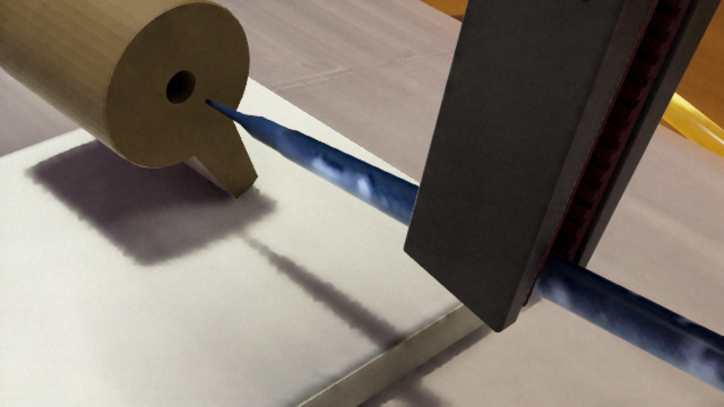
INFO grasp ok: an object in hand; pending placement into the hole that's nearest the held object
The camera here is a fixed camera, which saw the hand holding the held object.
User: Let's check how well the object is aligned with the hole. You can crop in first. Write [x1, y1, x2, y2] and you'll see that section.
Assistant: [150, 40, 300, 190]
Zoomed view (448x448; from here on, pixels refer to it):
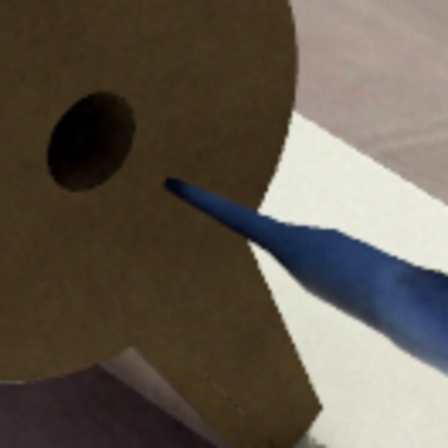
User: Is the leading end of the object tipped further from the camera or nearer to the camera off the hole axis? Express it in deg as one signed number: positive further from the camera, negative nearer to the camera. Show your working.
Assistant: If it were straight, the object would be seen about 47° from end-on
It's seen about 44° from end-on
Its rear end leans 47 - 44 = 3° nearer to the camera, so its leading end points further from the camera
So: 3
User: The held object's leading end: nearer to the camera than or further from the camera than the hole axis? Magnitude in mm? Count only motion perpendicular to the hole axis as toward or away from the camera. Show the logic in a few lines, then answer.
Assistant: Leading end at (169,183), hole at (91,141)
Gap along the axis ≈ 1.9 mm
Pushed straight in, it lands at (152,173)
Its miss has a component of 68.0 px further from the camera
Scale that way ≈ 10.04 px/mm
Offset = 68.0 / 10.04 = 6.8 mm
So: 6.8 mm further
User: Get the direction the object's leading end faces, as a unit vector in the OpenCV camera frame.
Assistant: [-0.70, -0.37, 0.61]
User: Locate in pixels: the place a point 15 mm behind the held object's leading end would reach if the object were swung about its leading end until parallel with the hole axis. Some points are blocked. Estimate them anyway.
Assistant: (307,271)
